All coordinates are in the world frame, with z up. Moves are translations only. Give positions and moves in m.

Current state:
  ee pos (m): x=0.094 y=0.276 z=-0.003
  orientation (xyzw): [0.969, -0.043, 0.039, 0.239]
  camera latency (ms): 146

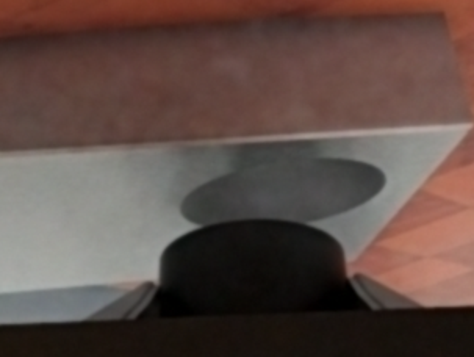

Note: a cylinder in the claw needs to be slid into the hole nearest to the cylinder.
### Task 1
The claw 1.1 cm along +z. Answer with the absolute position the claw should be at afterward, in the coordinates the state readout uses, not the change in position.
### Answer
x=0.094 y=0.276 z=0.008
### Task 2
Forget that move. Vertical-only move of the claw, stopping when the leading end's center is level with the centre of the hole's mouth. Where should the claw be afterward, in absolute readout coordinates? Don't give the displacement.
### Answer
x=0.094 y=0.276 z=-0.012
